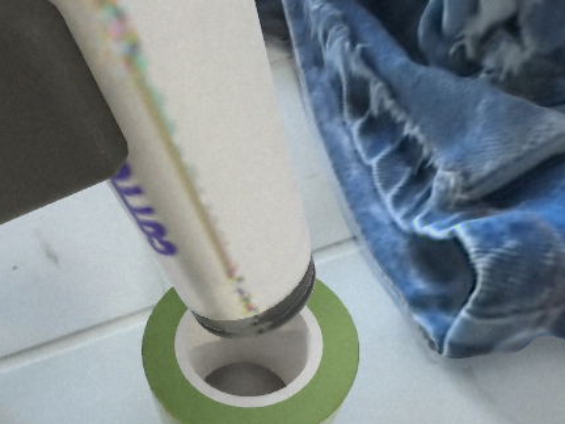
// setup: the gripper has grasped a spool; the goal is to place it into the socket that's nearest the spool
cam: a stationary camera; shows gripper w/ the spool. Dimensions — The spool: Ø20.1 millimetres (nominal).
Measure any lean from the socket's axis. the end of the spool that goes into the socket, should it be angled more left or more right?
left

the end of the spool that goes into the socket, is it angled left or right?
right
